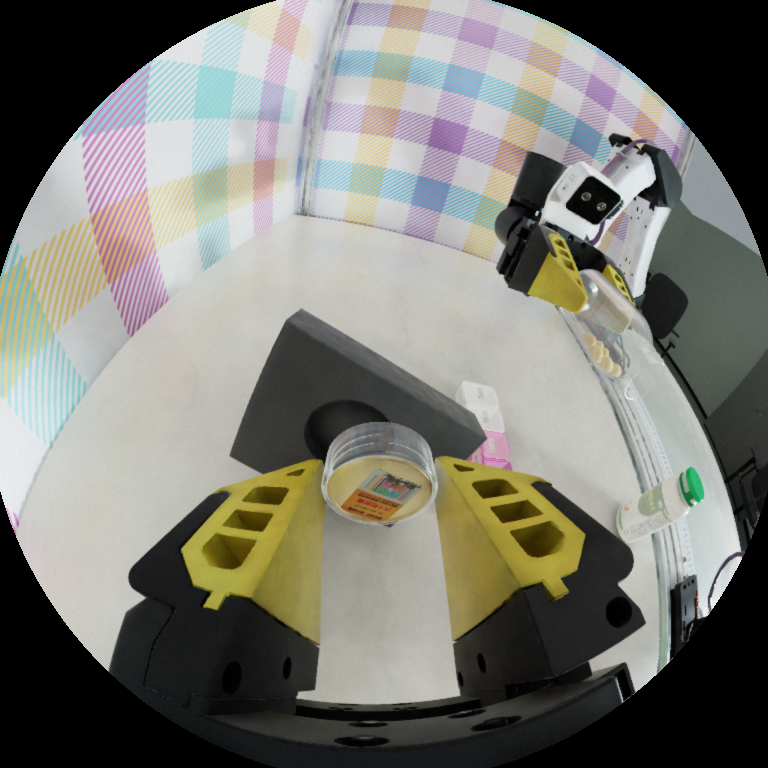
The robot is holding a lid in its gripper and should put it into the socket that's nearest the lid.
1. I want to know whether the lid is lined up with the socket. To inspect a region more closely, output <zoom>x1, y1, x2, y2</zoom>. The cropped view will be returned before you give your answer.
<zoom>270, 290, 540, 560</zoom>
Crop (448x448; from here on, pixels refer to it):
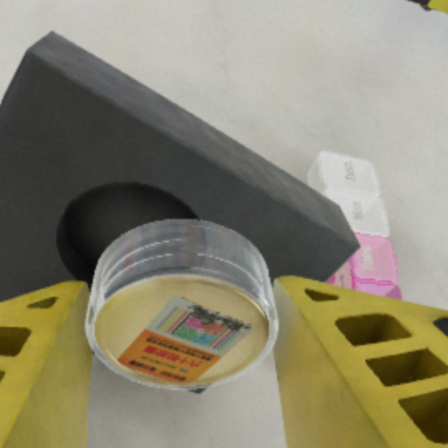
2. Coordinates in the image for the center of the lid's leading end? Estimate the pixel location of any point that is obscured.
(181, 288)
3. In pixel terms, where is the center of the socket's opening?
(130, 248)
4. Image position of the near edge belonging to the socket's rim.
(133, 182)
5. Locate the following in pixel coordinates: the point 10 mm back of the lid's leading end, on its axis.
(181, 321)
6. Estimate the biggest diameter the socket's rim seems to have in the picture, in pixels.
151
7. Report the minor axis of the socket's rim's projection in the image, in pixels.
118
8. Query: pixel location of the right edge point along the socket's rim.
(206, 253)
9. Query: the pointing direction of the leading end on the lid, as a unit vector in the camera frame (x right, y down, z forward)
[-0.02, -0.47, 0.88]
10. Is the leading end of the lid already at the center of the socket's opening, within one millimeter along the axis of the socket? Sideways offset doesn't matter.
no
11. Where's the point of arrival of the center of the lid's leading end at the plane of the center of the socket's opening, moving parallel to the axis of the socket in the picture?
(181, 238)
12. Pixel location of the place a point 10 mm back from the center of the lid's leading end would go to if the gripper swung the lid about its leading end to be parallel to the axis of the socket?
(181, 320)
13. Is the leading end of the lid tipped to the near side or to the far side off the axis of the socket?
near side
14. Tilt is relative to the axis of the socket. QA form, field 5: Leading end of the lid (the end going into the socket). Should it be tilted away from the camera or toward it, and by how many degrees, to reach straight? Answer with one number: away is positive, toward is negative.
2°
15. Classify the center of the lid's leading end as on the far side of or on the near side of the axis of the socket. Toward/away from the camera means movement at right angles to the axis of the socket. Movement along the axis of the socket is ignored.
near side
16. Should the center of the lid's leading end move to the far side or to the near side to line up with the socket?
far side
